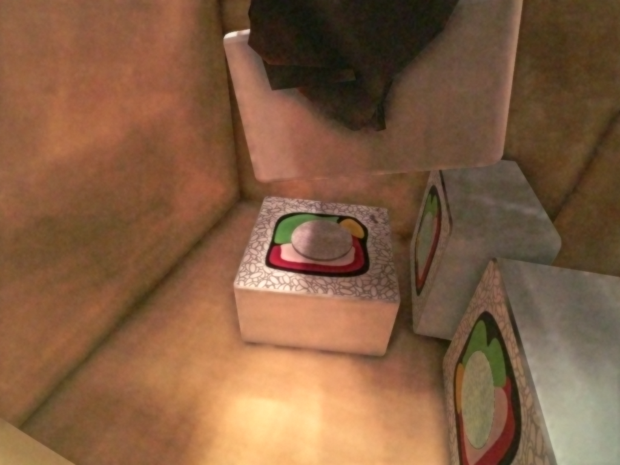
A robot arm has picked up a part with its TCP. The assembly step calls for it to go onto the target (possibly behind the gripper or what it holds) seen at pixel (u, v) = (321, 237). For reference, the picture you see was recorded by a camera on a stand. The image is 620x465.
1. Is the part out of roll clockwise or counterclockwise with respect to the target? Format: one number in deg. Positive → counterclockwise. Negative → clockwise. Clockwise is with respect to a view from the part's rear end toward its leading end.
-6
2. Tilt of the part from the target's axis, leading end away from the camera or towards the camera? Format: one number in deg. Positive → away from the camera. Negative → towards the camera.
-8
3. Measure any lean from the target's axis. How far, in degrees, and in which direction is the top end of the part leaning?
12° to the left
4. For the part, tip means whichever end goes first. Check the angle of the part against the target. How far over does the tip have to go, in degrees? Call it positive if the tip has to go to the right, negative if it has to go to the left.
-12°
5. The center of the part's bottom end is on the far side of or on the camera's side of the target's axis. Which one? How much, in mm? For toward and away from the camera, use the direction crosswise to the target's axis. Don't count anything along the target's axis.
Camera's side, 3 mm
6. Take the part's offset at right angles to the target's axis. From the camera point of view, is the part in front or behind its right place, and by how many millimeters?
In front, 3 mm
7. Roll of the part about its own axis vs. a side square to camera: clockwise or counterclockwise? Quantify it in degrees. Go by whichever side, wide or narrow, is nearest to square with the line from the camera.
Clockwise, 4°
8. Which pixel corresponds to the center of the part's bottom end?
(373, 145)
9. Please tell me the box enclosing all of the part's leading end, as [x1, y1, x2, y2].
[251, 112, 506, 190]
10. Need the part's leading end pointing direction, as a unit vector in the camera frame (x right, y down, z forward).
[0.16, 0.86, 0.48]
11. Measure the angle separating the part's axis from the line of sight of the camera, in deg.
74°
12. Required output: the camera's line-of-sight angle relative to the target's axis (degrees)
51°
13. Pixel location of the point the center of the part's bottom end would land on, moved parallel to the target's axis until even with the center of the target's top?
(357, 250)
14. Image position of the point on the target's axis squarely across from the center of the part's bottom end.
(328, 134)
